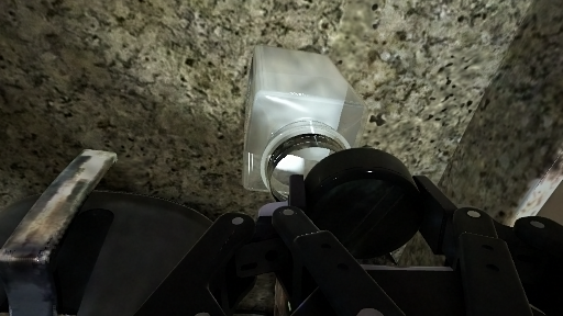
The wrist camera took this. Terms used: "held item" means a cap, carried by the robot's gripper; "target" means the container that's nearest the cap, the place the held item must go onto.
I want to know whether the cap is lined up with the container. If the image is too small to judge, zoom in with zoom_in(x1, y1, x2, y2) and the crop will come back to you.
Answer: zoom_in(160, 6, 470, 316)
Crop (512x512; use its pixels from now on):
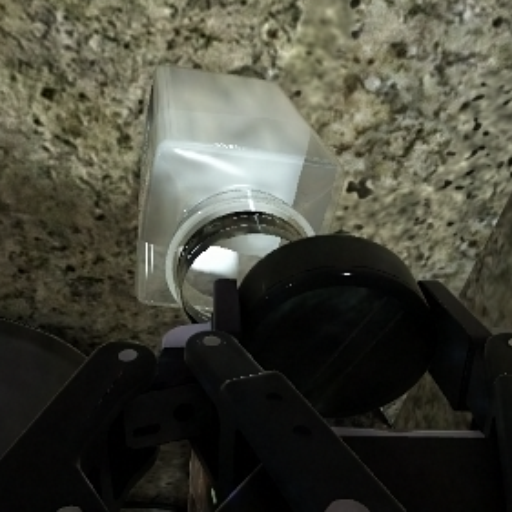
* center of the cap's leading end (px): (323, 309)
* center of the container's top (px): (249, 293)
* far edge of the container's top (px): (269, 344)
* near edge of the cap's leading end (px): (301, 236)
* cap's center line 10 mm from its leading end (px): (329, 331)
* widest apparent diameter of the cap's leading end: 185 px
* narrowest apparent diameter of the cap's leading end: 139 px
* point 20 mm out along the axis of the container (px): (260, 331)
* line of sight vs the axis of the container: 37 degrees
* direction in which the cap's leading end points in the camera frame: [0.04, -0.54, 0.84]
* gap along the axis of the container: 18.1 mm
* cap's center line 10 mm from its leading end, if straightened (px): (333, 330)
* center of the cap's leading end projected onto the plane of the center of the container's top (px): (309, 276)

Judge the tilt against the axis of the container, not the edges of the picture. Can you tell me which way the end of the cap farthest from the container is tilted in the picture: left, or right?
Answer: Left

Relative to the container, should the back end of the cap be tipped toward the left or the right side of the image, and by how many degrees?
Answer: Toward the right side, 7 degrees
